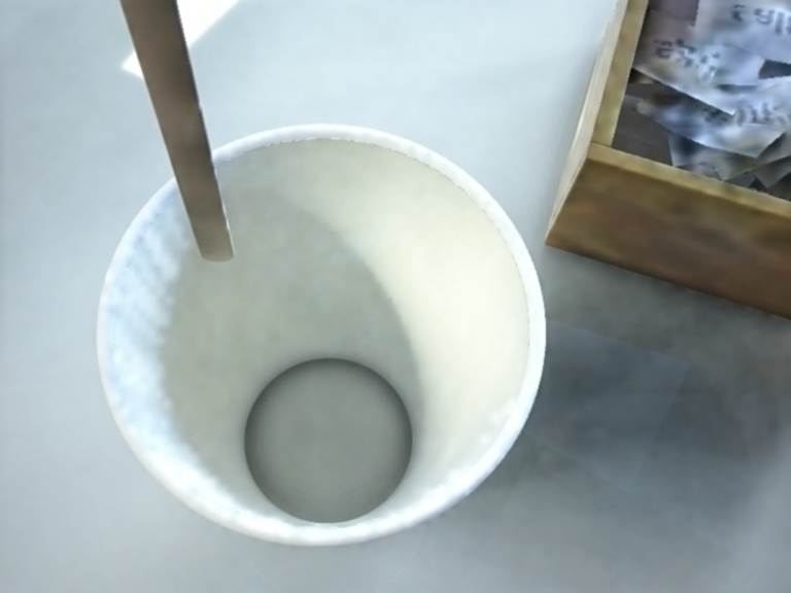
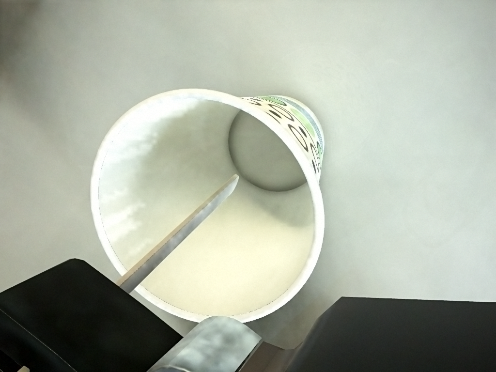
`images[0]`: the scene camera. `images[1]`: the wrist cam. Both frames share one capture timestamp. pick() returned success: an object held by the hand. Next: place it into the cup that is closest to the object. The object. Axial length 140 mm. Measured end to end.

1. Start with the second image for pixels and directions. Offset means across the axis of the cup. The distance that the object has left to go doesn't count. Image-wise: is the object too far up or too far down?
Too far up
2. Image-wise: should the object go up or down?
Down
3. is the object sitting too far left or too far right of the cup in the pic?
too far right
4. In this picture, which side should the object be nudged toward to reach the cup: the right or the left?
It should be nudged toward the left.
